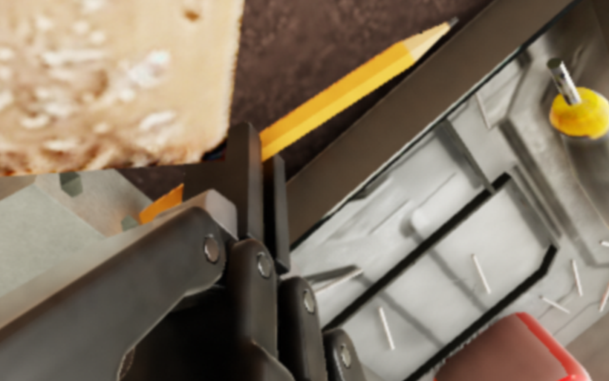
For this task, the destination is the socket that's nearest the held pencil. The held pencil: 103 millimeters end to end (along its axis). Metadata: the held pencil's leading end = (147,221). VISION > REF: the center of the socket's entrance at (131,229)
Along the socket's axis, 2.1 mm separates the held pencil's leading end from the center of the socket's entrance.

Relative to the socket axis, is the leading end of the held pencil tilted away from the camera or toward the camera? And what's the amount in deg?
toward, 8 deg

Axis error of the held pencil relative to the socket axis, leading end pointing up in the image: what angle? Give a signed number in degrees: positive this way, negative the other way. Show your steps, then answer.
Leading end at (147,221)
50 mm back along its center line: (288,129)
If it were straight, that would be at (295,154)
The difference has a component of 26.1 px up in the image
At about 3.71 px/mm, that's 26.1 / 3.71 = 7.0 mm
Its rear end leans asin(7.0 / 50) = 8° that way, so its leading end points down in the image
So: -8

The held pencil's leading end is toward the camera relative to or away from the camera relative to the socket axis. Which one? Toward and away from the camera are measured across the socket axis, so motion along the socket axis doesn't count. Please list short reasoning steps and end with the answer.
Leading end at (147,221), socket at (131,229)
Gap along the axis ≈ 2.1 mm
Pushed straight in, it lands at (142,223)
Its miss has a component of 12.3 px away from the camera
Scale that way ≈ 2.07 px/mm
Offset = 12.3 / 2.07 = 5.9 mm
So: away

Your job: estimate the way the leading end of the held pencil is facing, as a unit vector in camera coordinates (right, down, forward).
[-0.82, 0.55, 0.17]

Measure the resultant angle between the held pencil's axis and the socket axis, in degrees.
12 deg
